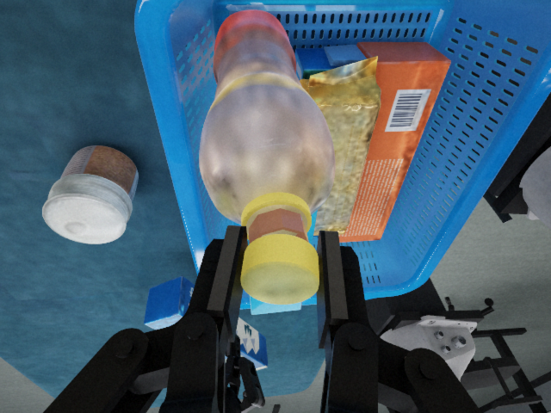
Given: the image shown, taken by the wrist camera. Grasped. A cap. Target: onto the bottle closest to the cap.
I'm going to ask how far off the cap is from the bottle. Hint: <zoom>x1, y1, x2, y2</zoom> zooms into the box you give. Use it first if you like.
<zoom>210, 200, 330, 320</zoom>
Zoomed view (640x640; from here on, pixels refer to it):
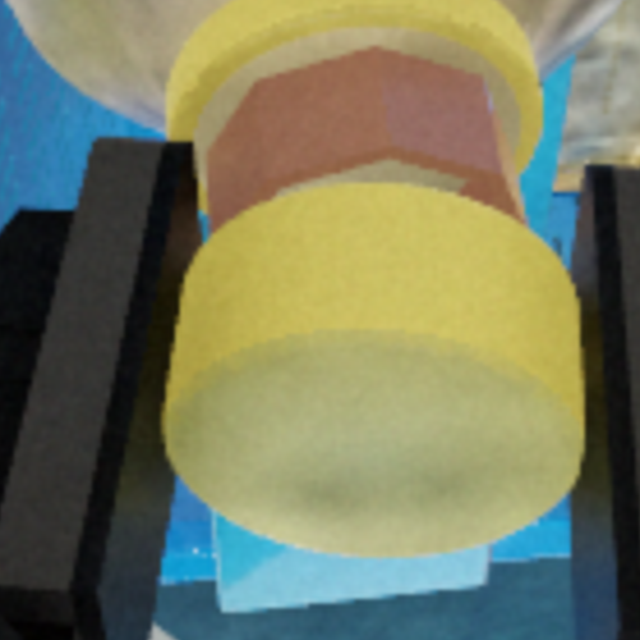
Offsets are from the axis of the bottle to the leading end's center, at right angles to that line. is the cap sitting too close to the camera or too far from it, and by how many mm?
too far from the camera, 2.3 mm
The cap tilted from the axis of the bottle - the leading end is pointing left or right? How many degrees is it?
8.5° right
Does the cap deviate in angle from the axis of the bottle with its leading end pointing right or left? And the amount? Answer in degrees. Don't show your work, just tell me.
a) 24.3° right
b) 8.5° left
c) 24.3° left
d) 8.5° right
d
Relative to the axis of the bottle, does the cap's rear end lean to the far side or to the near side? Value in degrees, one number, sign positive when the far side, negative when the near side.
-1.4
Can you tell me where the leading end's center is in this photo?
x=379, y=300
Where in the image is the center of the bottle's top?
x=373, y=251
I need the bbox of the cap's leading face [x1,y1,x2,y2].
[184, 172, 577, 409]
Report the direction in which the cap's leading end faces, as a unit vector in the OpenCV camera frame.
[0.05, -0.70, 0.71]
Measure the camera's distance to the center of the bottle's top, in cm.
13.1 cm
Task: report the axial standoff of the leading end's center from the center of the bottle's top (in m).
0.0028
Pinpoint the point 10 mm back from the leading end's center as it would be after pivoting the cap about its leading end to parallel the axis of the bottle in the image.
x=395, y=415
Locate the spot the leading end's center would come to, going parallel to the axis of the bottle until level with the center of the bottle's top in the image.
x=375, y=270
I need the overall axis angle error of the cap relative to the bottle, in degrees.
8.6
